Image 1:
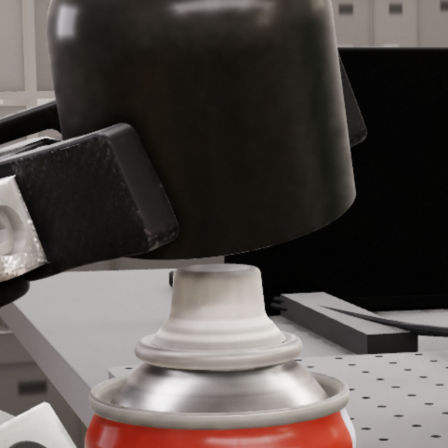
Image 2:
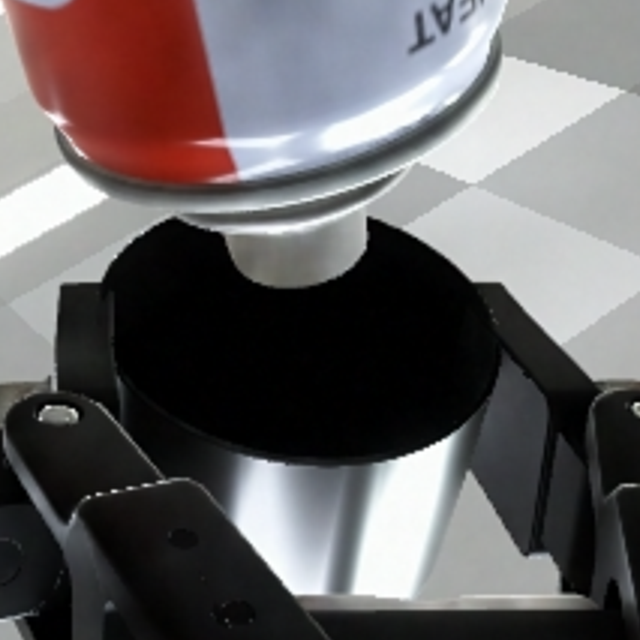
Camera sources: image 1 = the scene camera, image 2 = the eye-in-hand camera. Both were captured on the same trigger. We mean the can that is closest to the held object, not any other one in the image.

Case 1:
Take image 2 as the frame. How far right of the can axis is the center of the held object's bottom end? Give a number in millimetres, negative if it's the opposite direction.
-2.5

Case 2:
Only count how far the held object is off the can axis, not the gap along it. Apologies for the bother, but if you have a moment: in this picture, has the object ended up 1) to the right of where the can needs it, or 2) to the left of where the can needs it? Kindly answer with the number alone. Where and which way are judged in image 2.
2

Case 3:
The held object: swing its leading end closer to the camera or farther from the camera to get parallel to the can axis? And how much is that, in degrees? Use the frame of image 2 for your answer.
farther, 3°

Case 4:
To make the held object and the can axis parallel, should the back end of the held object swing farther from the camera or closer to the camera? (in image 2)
closer

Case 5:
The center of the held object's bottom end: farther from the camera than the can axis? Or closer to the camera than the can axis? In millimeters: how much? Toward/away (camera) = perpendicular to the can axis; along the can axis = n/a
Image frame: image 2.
farther, 2.2 mm

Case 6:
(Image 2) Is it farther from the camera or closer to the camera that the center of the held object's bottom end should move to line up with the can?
closer
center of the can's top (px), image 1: (217, 267)
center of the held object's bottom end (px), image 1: (216, 209)
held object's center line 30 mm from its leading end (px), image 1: (193, 54)
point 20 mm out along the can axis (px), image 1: (215, 163)
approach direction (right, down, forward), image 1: [0.02, 0.99, 0.13]
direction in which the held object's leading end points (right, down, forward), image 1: [0.13, 0.92, 0.36]
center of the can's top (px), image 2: (300, 250)
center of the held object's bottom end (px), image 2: (292, 312)
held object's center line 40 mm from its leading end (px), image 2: (263, 507)
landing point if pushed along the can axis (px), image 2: (278, 244)
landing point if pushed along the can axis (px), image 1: (217, 269)
